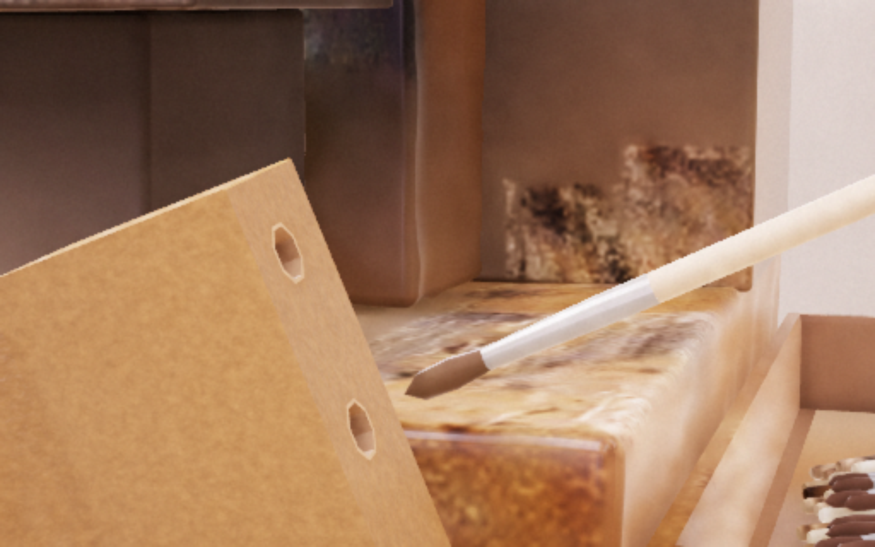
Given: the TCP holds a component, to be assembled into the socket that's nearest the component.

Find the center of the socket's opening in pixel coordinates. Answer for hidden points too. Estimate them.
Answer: (361, 429)

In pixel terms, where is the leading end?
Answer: (403, 394)

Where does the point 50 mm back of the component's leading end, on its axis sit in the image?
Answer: (639, 294)

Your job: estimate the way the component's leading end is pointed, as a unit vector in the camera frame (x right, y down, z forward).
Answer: [-0.87, 0.39, 0.29]

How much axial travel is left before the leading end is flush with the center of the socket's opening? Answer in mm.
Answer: 9.6 mm

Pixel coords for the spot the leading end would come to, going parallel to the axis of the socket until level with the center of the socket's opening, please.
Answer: (360, 409)

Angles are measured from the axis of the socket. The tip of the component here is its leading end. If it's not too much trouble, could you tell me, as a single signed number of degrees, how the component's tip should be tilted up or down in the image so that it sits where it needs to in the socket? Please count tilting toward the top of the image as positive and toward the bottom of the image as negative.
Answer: +4°

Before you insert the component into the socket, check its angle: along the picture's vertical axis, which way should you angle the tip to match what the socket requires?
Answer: Up
